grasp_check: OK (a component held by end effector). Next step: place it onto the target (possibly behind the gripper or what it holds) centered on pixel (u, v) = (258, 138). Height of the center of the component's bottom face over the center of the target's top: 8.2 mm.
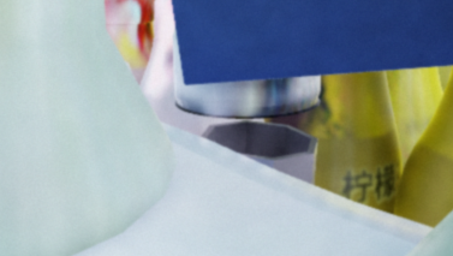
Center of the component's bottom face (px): (245, 100)
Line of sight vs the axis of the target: 71 deg
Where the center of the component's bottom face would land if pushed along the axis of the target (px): (243, 134)

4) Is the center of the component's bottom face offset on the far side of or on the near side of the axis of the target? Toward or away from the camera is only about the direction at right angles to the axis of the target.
Far side

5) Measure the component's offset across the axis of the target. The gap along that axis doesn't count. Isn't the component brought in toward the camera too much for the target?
No

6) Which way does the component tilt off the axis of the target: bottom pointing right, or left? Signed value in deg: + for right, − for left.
4

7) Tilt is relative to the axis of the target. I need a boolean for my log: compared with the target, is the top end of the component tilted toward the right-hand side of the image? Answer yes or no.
no

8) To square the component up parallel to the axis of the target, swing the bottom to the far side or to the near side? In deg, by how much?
2 deg to the far side

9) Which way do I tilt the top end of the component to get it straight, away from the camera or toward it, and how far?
Toward the camera, 2 degrees
